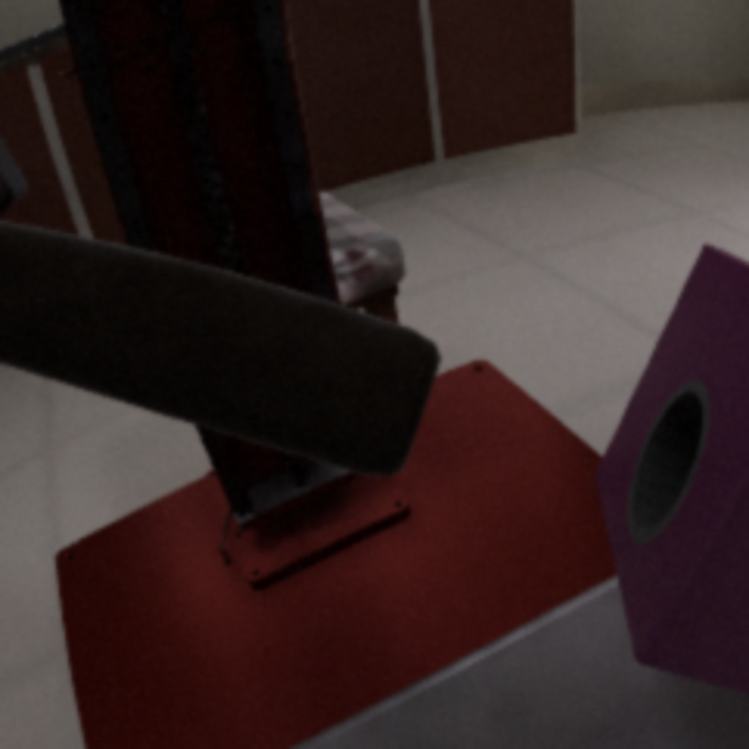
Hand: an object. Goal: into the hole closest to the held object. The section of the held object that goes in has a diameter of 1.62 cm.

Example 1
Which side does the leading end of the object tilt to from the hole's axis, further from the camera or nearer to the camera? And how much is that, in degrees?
1 degree further
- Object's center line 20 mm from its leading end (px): (242, 356)
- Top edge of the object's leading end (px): (446, 345)
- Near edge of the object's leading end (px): (423, 415)
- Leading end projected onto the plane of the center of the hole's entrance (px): (663, 497)
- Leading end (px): (422, 412)

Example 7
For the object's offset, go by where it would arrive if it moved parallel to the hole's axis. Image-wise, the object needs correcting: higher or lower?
Higher

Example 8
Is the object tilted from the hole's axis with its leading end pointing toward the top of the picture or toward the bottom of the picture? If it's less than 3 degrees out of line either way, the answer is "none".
none
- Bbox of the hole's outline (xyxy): [632, 392, 702, 530]

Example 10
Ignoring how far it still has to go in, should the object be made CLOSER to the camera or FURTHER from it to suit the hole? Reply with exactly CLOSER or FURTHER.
FURTHER

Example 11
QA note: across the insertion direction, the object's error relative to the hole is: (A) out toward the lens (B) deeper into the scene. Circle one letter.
A
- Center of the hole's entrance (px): (665, 460)
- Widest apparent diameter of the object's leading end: 141 px
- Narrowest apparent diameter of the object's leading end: 3 px
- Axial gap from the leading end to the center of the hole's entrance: 27.7 mm
